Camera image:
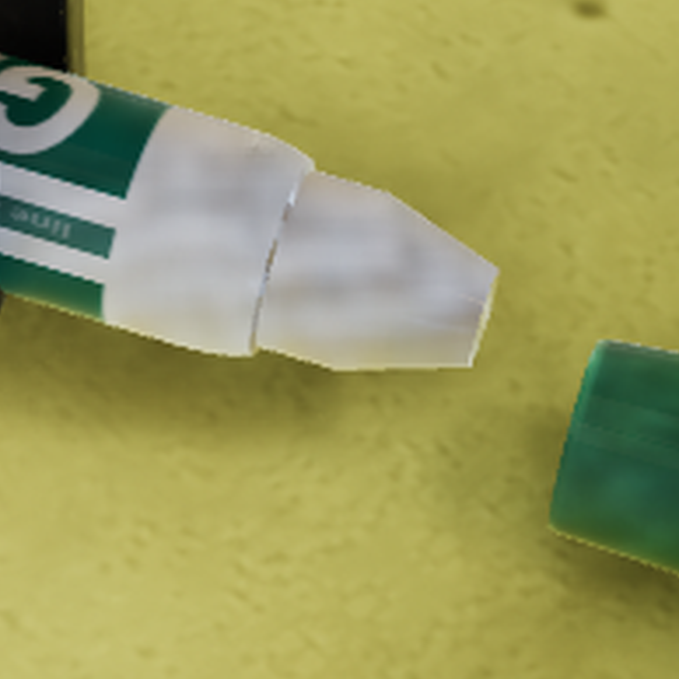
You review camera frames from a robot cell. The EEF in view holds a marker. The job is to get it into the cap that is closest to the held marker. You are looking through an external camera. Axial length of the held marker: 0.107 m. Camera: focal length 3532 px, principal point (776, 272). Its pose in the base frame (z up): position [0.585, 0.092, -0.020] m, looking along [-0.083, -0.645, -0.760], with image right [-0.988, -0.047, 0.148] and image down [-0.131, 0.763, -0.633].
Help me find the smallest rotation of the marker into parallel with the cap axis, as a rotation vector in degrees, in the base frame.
[1, 3, 0]

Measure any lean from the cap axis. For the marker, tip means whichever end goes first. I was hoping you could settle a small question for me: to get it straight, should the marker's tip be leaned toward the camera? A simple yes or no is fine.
Yes

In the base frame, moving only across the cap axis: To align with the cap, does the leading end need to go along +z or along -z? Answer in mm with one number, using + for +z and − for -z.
-10.7
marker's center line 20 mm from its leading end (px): (238, 244)

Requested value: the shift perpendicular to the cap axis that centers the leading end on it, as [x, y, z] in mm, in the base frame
[0.0, 0.6, -10.7]

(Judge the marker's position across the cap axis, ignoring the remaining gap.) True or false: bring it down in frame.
True

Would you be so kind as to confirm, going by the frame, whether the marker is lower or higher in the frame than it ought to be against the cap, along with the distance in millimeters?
Higher, 7.0 mm
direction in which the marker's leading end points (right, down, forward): [0.96, 0.29, 0.01]
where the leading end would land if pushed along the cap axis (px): (589, 345)
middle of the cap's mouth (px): (574, 433)
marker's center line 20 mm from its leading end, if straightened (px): (237, 253)
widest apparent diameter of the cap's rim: 182 px
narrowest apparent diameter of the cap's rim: 13 px

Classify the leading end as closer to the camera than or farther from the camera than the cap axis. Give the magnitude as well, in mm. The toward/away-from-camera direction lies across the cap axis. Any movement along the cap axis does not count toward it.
Can't tell exactly from this view: somewhere between 19.0 mm closer and 3.0 mm closer. I'd look again from closer, or from another side.

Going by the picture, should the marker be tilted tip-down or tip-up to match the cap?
tip-up
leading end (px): (484, 318)
